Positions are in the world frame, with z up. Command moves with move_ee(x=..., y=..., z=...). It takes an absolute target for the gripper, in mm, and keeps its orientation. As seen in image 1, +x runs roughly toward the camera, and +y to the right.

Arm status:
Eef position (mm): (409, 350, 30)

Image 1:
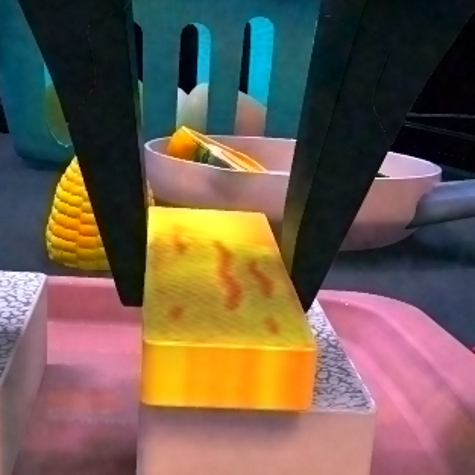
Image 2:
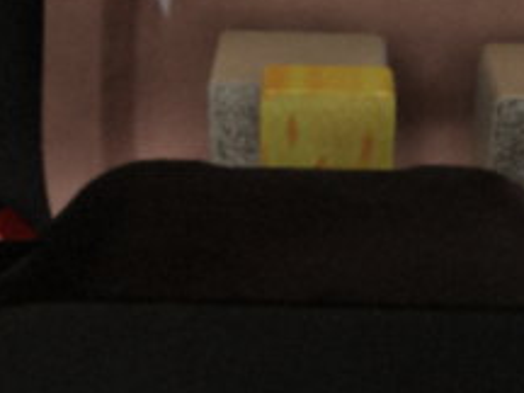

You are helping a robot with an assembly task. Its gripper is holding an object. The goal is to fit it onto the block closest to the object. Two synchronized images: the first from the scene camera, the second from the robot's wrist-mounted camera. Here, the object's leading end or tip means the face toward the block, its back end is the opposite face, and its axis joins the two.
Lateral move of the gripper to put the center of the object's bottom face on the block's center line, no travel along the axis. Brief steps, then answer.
Now at (409, 350, 30)
Move by (-2, 6, 0)
x: 409 - 2 = 407
y: 350 + 6 = 356
z: 30 + 0 = 30
Answer: move_ee(x=407, y=356, z=30)
